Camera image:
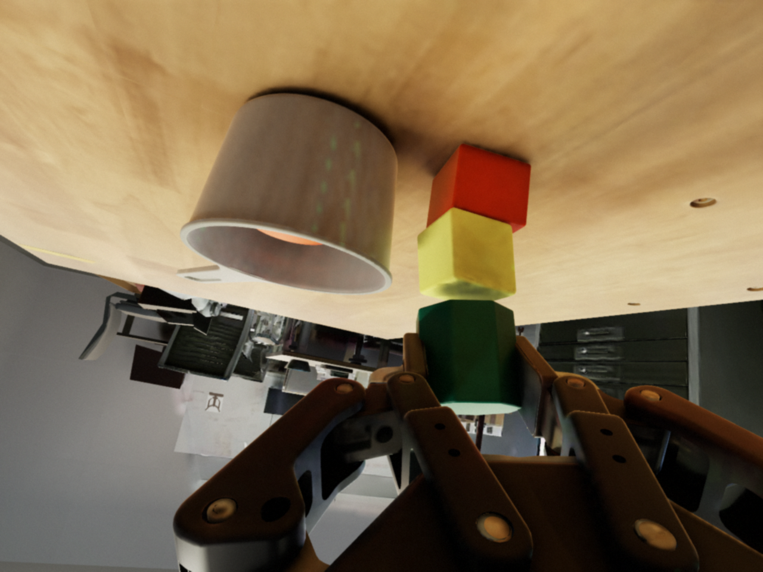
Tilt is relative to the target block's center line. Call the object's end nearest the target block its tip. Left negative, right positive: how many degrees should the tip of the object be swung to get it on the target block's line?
10°
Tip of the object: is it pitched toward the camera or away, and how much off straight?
Away, 8°
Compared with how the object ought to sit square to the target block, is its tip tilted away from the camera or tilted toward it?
Away from the camera
